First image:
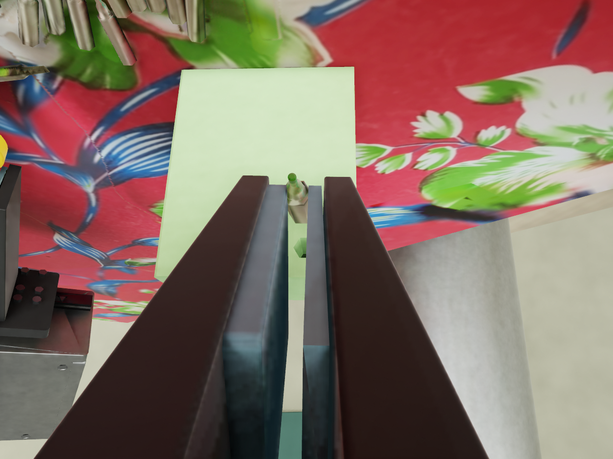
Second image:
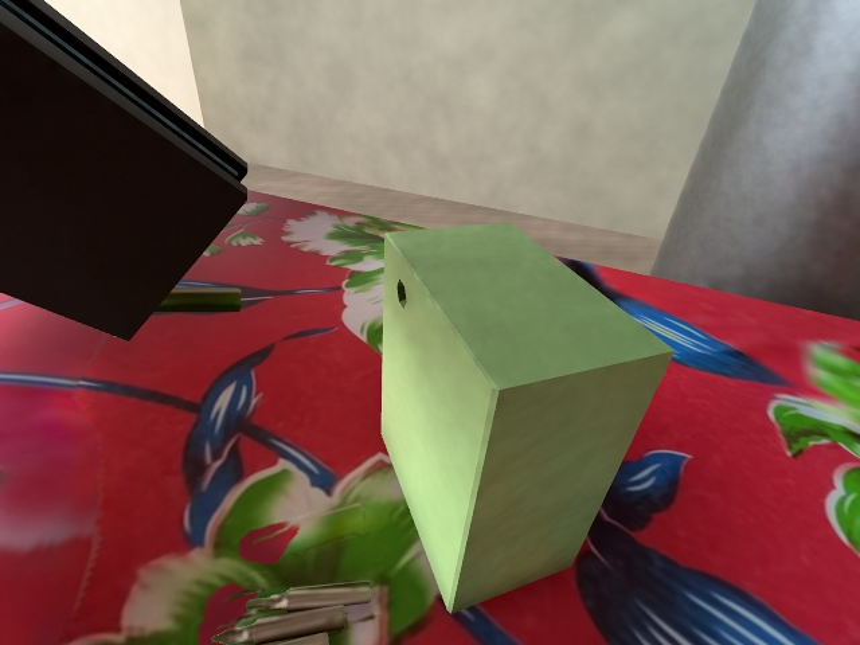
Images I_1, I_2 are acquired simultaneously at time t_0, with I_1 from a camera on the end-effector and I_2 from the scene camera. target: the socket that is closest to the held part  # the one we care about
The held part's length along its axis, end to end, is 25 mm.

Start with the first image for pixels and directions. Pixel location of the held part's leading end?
x=302, y=214

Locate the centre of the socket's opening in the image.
x=305, y=247

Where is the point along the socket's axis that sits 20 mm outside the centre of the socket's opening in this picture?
x=301, y=220

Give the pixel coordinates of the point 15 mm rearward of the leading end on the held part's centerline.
x=296, y=194

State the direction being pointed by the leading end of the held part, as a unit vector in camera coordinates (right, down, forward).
[0.04, 0.17, 0.98]

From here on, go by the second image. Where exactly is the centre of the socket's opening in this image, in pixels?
x=401, y=293

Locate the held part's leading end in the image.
x=240, y=300

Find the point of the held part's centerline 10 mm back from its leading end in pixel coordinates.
x=177, y=299

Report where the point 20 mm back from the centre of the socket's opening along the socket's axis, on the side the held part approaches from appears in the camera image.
x=301, y=307

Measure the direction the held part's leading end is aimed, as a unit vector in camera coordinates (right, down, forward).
[0.91, -0.01, 0.41]

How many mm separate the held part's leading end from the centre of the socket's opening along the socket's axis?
30 mm

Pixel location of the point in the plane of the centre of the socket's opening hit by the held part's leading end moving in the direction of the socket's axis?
x=400, y=280

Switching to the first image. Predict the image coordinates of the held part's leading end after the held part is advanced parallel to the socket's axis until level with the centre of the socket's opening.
x=309, y=257

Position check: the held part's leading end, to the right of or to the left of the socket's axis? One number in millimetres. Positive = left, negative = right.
0

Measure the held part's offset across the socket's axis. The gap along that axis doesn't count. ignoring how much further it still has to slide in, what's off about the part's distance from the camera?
it's too close

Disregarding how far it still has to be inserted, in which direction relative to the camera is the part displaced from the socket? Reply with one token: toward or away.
toward

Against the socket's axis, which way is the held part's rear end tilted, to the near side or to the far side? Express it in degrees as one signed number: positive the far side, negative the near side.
-9.2

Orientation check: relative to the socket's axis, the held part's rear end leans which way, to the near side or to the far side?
Near side

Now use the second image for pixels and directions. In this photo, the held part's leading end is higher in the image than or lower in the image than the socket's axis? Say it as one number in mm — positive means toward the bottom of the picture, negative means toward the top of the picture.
-3

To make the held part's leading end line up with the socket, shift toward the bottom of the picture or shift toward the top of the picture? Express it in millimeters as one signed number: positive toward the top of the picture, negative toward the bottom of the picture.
-3

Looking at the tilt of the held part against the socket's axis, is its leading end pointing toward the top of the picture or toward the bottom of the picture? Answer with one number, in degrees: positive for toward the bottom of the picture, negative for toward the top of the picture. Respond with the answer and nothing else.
8.1

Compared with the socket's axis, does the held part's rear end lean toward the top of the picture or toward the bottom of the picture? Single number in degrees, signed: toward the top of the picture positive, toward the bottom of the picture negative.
8.1
